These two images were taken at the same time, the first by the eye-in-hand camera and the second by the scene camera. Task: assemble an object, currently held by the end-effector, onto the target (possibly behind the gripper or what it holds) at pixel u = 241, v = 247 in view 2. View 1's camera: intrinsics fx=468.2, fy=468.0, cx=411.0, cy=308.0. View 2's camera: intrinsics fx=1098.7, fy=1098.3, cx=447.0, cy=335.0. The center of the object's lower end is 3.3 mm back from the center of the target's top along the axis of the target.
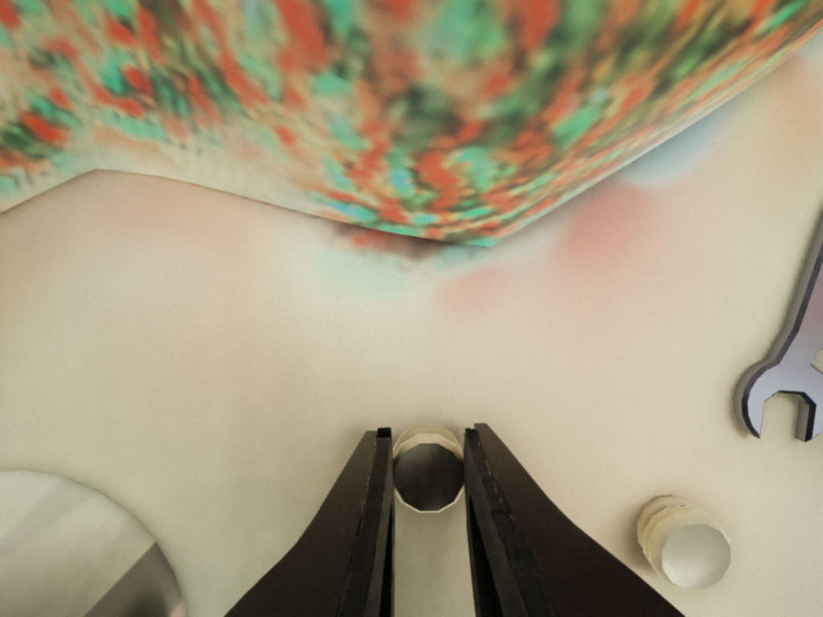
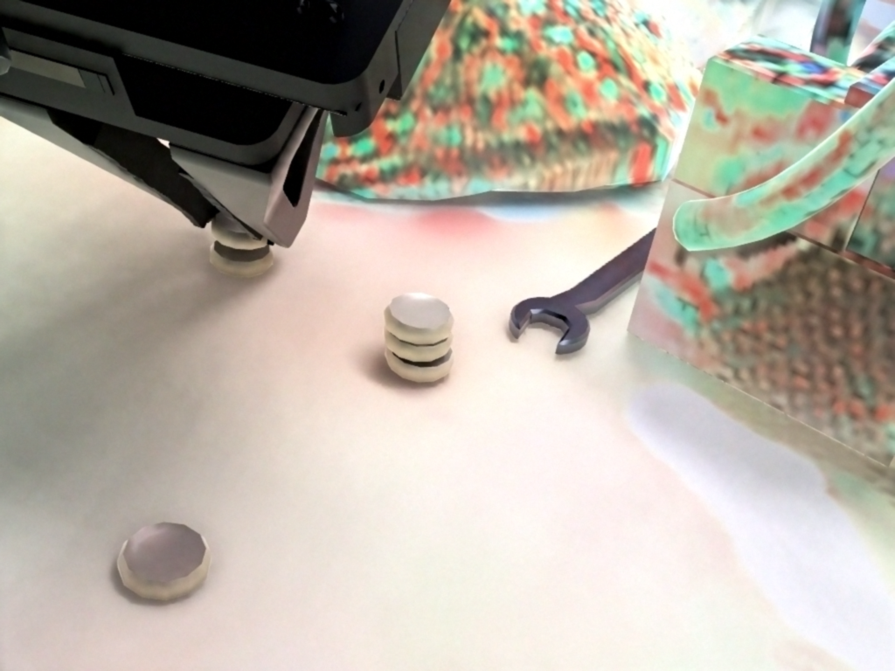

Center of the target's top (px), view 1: [427, 464]
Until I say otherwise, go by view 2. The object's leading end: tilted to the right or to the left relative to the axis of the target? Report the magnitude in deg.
1° left
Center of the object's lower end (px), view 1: [428, 469]
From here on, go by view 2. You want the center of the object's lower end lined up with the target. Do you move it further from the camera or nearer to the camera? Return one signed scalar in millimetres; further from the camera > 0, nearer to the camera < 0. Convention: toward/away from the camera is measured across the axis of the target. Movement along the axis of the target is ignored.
-0.2
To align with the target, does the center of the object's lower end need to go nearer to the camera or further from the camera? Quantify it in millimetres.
0.2 mm nearer
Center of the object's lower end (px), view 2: [242, 235]
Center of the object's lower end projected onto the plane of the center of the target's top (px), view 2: [242, 246]
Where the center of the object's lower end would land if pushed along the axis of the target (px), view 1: [427, 463]
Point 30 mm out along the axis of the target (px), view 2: [246, 140]
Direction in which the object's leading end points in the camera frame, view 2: [-0.16, 0.84, 0.52]
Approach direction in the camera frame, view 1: [0.00, -0.07, 1.00]
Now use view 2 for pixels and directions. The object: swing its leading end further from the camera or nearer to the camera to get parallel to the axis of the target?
Further
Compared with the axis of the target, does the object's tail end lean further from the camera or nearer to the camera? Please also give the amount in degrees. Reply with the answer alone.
3° further
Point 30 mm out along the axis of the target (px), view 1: [434, 540]
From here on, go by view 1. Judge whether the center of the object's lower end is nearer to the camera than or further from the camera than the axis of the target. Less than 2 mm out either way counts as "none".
none
